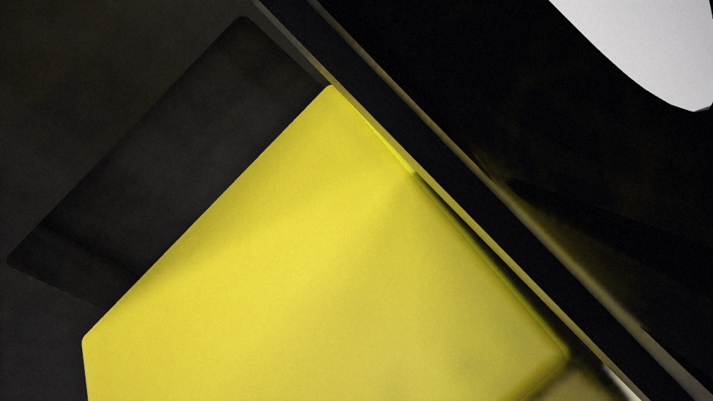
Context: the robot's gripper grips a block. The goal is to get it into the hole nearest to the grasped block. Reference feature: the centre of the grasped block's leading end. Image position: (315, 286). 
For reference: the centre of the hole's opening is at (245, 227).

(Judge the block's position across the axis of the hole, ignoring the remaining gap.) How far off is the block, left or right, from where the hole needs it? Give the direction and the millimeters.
7 mm right
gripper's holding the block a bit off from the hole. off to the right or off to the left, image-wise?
to the right
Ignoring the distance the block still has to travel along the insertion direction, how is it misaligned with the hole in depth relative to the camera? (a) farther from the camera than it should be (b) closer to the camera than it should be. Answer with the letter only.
a
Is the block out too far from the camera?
Yes
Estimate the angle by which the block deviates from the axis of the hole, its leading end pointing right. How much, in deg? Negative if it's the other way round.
-4
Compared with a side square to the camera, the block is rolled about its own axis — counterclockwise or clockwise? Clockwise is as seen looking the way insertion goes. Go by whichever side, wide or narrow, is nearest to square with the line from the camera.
Counterclockwise
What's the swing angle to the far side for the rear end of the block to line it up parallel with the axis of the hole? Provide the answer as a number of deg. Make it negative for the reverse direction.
+1
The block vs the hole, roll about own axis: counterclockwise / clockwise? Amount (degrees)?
Clockwise, 1°
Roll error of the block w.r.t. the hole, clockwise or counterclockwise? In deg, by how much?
Clockwise, 1°
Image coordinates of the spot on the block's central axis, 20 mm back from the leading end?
(367, 381)
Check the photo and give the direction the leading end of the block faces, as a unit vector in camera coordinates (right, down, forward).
[-0.38, -0.54, 0.75]
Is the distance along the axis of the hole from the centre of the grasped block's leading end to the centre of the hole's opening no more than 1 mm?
No
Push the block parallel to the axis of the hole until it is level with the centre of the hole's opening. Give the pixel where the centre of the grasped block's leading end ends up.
(292, 230)
